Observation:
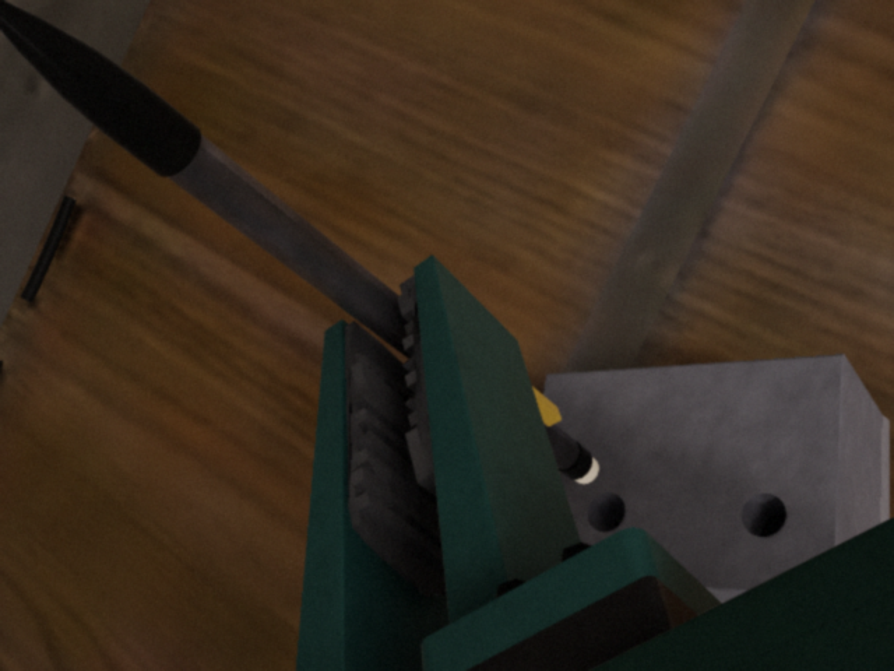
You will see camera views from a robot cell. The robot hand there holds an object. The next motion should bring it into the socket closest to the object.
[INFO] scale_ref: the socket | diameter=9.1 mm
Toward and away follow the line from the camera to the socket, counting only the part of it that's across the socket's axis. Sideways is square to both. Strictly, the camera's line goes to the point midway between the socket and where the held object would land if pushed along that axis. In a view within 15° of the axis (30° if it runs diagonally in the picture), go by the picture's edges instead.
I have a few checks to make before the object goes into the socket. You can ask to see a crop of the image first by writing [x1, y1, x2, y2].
[520, 430, 670, 580]
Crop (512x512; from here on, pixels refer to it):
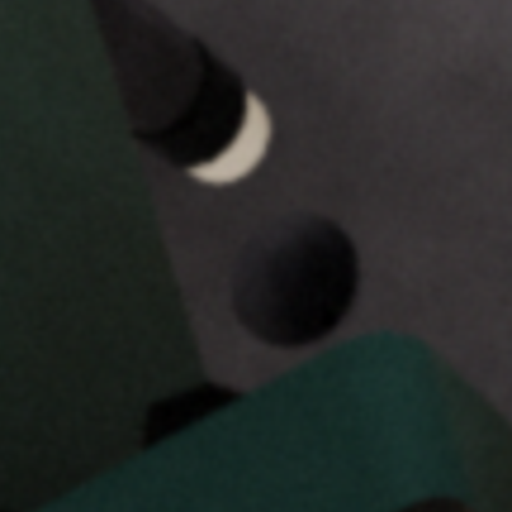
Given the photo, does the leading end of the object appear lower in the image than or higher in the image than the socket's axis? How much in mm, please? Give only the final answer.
4.7 mm higher
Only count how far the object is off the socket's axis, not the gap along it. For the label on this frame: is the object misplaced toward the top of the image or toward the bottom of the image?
Top
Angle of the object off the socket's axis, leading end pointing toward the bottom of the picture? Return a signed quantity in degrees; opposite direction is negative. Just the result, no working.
1
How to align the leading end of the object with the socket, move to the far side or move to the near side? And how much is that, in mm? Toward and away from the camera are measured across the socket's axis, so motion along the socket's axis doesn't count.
3.6 mm to the near side
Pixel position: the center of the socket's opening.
[293, 279]
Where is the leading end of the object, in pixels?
[230, 140]
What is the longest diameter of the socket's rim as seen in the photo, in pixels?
140
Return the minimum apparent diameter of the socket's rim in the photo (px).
121
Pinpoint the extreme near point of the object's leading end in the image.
[263, 165]
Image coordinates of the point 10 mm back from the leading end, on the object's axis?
[157, 83]
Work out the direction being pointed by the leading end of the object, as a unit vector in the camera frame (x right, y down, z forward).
[0.55, 0.45, 0.71]
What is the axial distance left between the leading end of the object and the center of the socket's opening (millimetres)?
10.0
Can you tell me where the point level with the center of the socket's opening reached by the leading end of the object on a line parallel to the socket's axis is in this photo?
[297, 192]
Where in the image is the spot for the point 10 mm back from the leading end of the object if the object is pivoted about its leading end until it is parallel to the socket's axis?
[158, 85]
